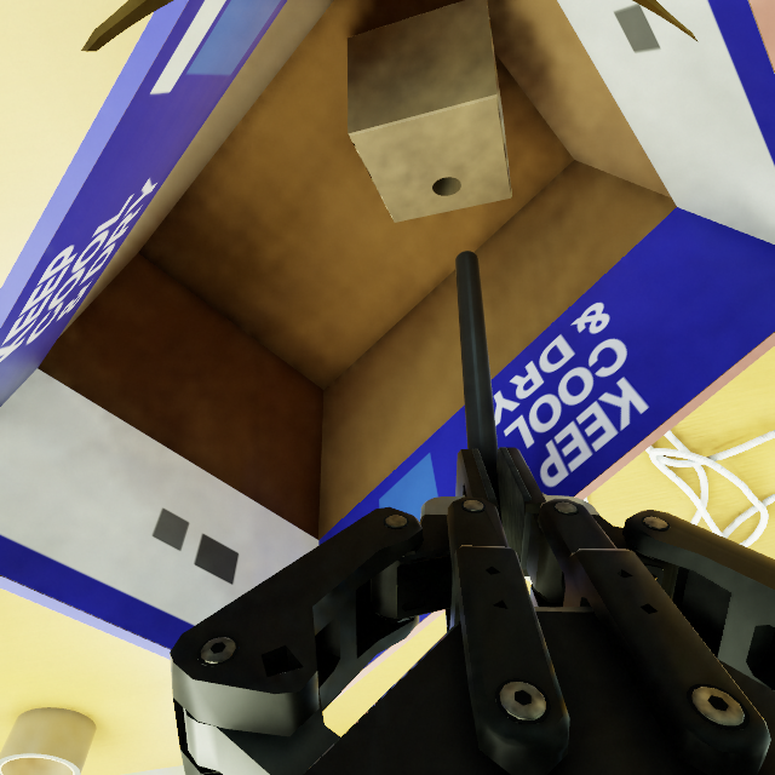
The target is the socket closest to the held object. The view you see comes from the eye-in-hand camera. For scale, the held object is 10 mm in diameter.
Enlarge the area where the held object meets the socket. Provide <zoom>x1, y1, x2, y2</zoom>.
<zoom>350, 110, 560, 320</zoom>
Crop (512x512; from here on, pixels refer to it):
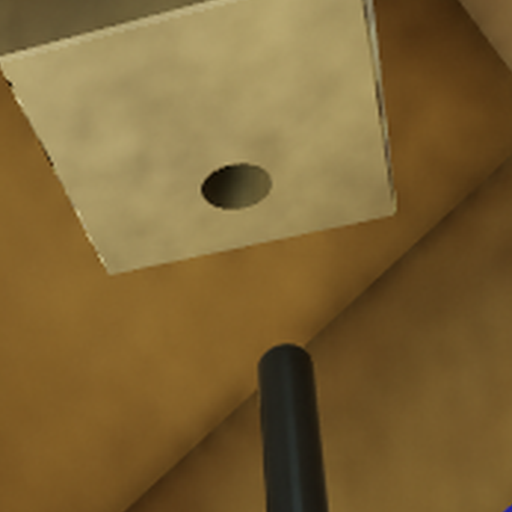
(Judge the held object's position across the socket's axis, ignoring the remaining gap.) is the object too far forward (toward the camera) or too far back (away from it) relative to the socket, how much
too far back, 4.1 mm
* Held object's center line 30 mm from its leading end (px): (295, 488)
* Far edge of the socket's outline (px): (238, 209)
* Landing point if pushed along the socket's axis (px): (271, 197)
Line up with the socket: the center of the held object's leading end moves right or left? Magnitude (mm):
Left, 6.1 mm
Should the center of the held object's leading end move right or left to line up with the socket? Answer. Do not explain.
Left
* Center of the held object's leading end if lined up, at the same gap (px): (248, 349)
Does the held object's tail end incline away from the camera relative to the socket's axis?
No
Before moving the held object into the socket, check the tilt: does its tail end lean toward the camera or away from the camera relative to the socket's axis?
Toward
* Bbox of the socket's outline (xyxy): [201, 163, 272, 209]
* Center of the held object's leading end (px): (284, 357)
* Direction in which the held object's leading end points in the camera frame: [0.02, -0.84, 0.54]
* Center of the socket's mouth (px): (236, 187)
